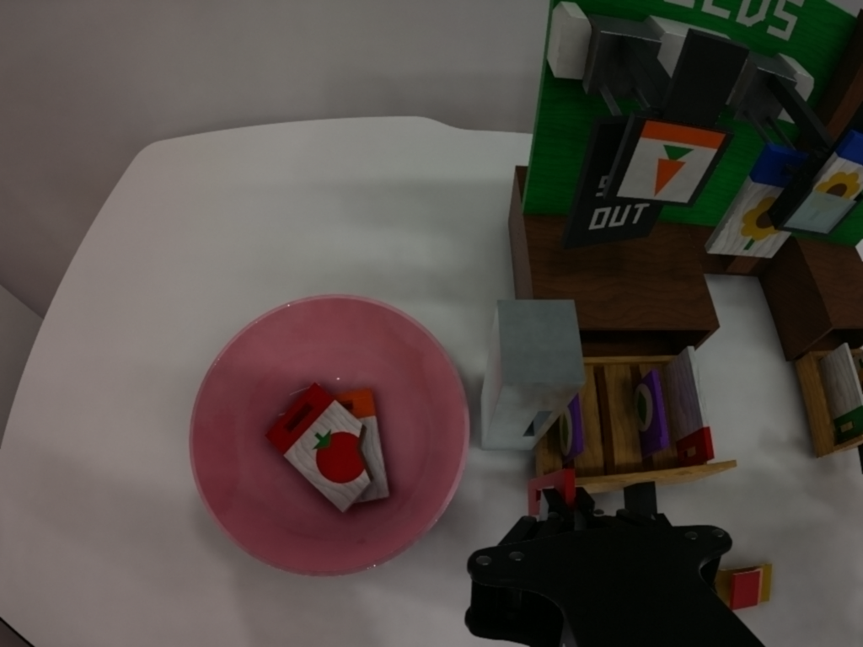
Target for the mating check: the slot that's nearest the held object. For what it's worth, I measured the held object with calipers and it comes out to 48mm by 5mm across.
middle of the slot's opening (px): (536,425)
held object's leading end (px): (548,475)
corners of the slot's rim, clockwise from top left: (538,411), (553,410), (534,436), (522,436)
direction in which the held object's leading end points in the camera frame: [0.03, -0.89, 0.45]
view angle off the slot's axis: 76°
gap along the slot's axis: 26.0 mm
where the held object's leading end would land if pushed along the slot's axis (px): (545,424)
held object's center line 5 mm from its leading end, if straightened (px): (549,485)

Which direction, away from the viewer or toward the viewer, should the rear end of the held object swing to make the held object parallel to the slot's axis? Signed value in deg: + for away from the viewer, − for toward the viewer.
-1

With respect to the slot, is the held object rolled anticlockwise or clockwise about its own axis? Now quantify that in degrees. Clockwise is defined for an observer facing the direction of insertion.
clockwise, 10°

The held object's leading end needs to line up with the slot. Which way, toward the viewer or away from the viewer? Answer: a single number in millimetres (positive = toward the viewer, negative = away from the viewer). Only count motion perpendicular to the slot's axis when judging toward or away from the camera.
-0.4

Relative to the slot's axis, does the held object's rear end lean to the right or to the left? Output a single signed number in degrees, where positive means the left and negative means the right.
1
